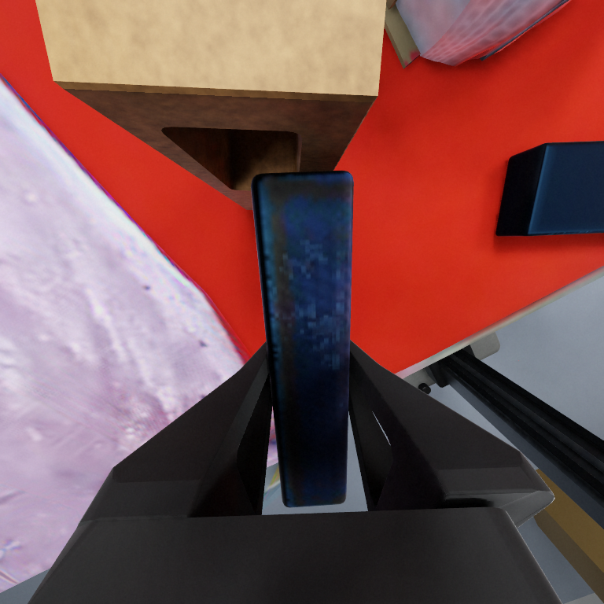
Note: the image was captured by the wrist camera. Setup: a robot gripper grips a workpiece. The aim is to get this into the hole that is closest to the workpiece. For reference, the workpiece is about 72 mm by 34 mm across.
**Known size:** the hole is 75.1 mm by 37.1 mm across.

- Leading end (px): x=299, y=189
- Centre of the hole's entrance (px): x=254, y=172
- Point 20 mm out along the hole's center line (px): x=255, y=223
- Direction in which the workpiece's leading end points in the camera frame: [-0.04, -0.95, -0.30]
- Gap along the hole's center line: 4 mm
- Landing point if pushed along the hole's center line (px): x=299, y=179
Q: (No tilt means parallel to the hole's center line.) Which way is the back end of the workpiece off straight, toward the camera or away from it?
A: Away from the camera, by 2°.
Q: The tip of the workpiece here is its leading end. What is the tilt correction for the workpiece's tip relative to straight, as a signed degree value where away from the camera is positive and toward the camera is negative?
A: +2°
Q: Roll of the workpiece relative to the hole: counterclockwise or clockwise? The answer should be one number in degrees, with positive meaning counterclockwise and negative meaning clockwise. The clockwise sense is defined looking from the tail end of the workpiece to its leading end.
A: 0
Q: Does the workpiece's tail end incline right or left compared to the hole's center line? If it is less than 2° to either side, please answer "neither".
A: Right
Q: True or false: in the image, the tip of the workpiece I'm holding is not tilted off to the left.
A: False
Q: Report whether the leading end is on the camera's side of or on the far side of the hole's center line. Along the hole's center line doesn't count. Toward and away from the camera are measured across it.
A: Far side
